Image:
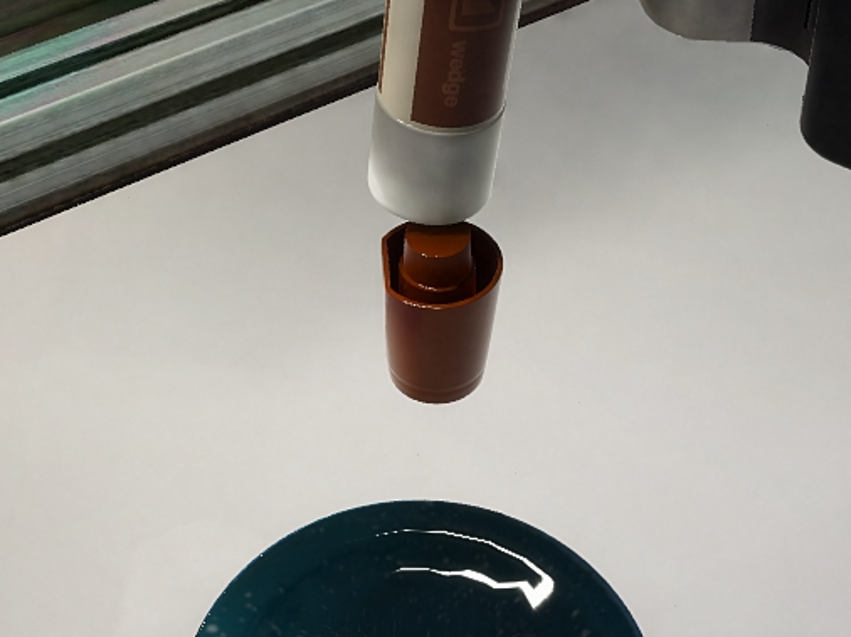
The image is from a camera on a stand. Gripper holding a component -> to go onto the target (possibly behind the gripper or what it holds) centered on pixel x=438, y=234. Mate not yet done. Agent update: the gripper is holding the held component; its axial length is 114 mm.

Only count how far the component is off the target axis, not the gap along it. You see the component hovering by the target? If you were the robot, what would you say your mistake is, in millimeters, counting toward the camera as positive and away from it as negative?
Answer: -9.0 mm
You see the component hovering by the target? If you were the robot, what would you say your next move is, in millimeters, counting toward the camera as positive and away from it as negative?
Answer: +9.0 mm
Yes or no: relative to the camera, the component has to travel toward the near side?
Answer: Yes
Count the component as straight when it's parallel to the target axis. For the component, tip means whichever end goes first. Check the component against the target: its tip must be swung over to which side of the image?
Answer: Right
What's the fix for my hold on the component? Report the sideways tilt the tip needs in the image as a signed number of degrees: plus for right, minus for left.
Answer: 6°
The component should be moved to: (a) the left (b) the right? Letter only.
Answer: b
